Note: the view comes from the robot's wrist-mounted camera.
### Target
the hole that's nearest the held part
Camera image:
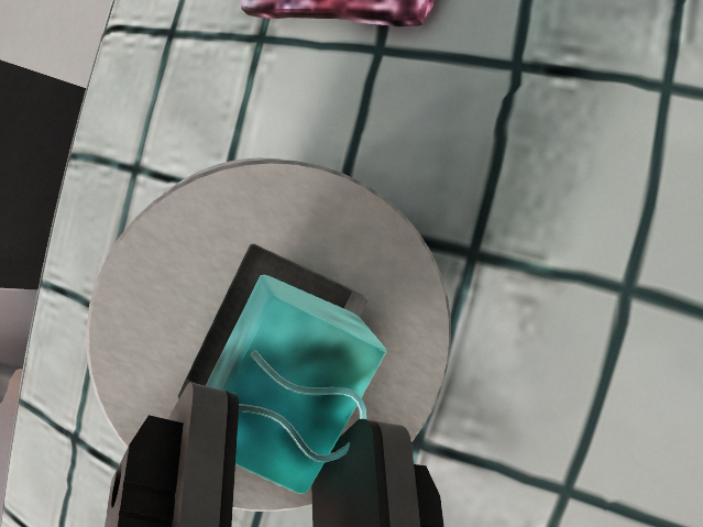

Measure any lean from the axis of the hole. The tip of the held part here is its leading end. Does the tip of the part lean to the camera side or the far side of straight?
It leans to the camera side, by 6.2°.
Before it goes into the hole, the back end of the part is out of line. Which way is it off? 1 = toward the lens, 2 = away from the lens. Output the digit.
2
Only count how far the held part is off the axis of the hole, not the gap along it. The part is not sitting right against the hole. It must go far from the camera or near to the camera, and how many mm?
Near to the camera, by 2 mm.
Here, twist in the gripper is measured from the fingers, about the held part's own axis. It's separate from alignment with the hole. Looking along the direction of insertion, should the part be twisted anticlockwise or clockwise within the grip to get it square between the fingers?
anticlockwise
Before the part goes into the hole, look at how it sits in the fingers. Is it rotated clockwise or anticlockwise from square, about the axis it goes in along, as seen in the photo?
It's rotated clockwise from square.
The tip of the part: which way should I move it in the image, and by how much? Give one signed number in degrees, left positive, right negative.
-2.7°
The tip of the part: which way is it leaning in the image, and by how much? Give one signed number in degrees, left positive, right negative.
2.7°
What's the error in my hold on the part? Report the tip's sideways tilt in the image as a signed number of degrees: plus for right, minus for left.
-2.7°
